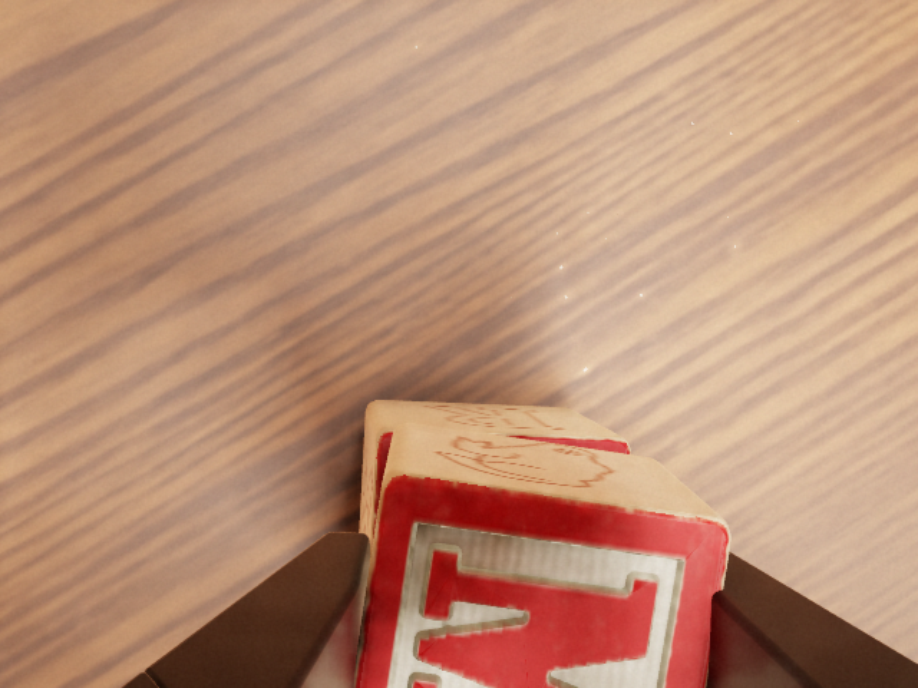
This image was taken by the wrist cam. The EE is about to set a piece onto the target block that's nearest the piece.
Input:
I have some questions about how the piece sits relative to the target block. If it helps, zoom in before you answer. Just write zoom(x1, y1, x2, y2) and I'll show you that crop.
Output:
zoom(280, 248, 720, 688)
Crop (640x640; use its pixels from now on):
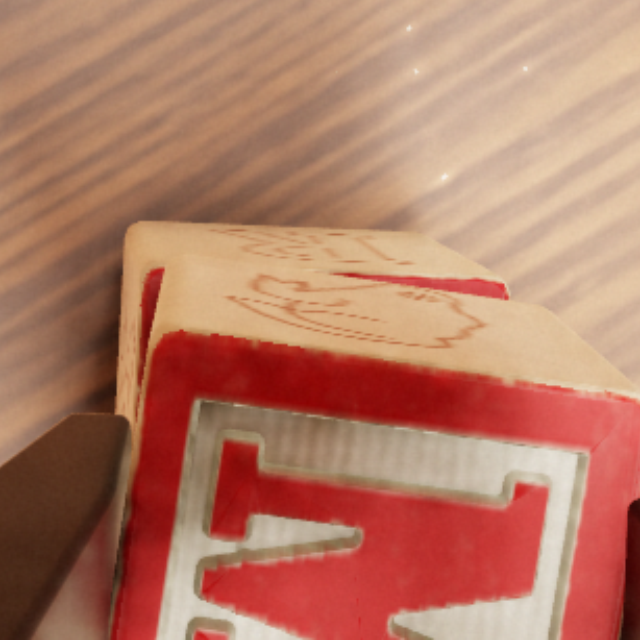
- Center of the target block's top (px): (319,456)
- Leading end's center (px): (332,469)
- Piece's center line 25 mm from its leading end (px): (361,583)
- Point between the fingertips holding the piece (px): (317,495)
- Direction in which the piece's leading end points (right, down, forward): [-0.03, -0.07, 1.00]
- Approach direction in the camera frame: [-0.13, -0.06, 0.99]
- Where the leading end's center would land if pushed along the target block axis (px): (322,453)
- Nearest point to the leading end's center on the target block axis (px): (329,472)
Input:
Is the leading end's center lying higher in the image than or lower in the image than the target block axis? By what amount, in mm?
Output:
Higher, 0.2 mm
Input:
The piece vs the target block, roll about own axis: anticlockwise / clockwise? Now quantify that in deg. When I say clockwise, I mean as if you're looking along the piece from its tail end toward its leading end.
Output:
Clockwise, 5 degrees
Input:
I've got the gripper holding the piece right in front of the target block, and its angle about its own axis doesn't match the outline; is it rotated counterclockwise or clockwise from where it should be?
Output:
It's rotated 5° clockwise from where it should be.
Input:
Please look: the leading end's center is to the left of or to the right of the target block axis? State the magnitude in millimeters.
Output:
Right, 0.2 mm
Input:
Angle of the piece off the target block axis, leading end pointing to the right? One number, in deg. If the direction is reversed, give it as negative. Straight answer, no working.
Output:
+6
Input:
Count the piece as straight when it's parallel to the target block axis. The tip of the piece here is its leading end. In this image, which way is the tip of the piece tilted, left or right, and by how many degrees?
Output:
Right, 6 degrees
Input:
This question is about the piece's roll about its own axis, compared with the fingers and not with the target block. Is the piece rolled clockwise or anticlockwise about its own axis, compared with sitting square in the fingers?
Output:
Clockwise
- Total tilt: 6 degrees
